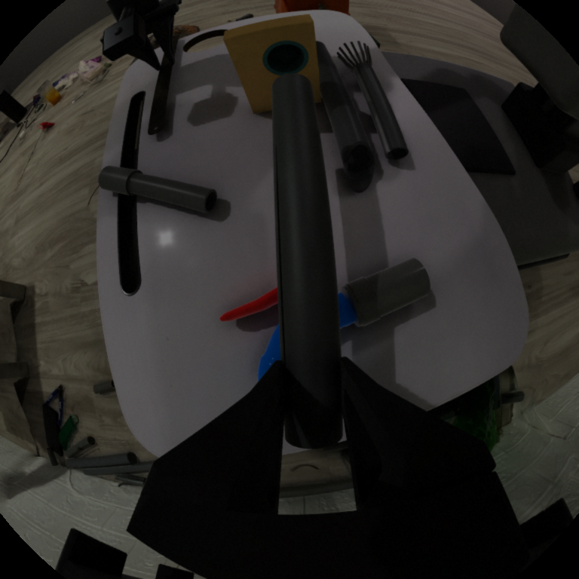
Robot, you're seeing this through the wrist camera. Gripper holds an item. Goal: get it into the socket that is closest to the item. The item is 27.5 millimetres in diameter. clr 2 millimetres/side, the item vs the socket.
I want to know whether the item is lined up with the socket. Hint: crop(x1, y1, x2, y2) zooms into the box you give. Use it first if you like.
crop(160, 0, 420, 260)
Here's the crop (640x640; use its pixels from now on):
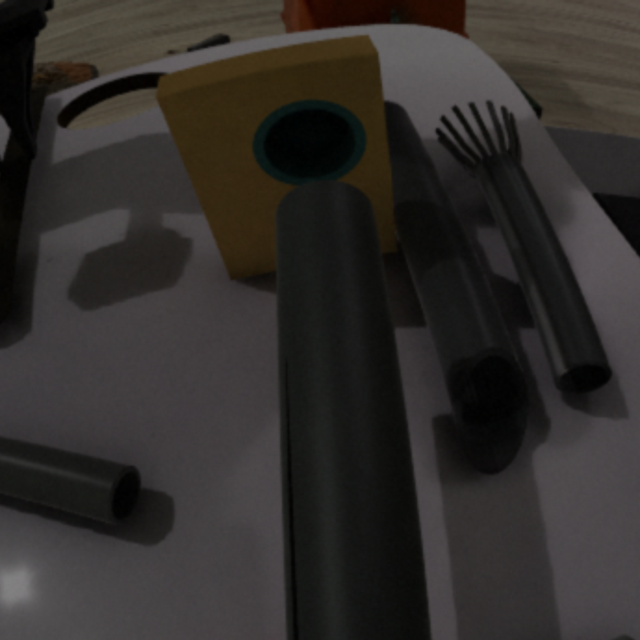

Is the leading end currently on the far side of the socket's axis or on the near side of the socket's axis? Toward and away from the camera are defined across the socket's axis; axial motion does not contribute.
near side

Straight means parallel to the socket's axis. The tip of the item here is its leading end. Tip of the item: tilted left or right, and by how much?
Right by 3.5°

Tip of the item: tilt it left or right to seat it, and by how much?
Left by 3.5°

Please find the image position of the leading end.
[324, 216]

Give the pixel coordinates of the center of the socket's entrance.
[309, 144]

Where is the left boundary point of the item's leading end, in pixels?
[276, 224]

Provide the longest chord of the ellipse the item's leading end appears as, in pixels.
99 px

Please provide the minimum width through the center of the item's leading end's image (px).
71 px

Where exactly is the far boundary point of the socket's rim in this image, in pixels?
[317, 177]

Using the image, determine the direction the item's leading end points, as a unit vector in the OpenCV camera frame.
[-0.05, -0.99, 0.13]

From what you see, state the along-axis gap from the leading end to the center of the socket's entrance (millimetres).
59 mm

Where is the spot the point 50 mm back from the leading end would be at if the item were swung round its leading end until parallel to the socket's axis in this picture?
[348, 334]

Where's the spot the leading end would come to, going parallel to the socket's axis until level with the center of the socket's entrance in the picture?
[305, 128]
